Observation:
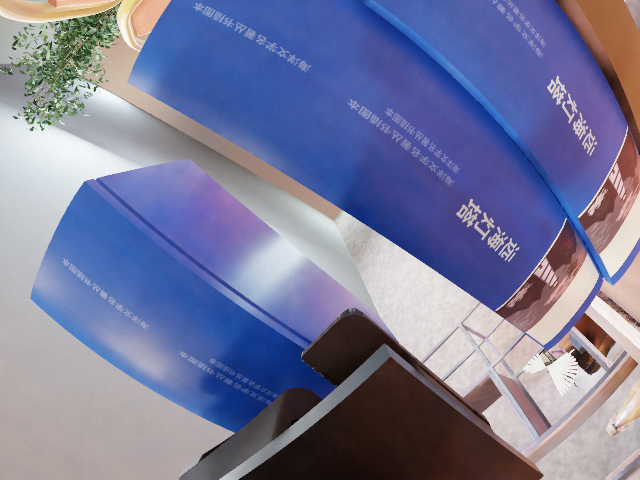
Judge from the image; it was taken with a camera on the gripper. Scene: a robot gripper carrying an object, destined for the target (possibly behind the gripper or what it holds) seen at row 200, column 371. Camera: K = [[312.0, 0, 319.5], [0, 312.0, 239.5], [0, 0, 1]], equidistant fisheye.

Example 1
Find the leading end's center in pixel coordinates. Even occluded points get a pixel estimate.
(310, 287)
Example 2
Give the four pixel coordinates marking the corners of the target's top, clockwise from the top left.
(124, 83), (225, 96), (437, 237), (548, 351)
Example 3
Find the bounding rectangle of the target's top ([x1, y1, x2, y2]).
[124, 83, 548, 351]
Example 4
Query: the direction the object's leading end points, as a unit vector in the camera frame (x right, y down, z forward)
[0.67, -0.74, -0.08]
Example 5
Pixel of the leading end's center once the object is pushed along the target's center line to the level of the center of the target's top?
(373, 203)
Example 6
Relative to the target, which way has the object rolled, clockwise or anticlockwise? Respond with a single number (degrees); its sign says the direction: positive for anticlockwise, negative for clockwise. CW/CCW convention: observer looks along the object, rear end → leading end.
0
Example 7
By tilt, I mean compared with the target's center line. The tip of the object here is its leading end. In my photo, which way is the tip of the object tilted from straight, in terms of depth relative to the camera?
Away from the camera
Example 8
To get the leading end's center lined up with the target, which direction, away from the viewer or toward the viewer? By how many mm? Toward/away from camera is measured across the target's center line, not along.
Can't tell exactly from this view: probably between 7 mm toward and 20 mm away. I'd look again from closer, or from another side.
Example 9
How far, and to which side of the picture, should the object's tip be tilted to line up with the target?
6° to the left
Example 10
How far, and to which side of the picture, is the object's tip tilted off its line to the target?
6° to the right
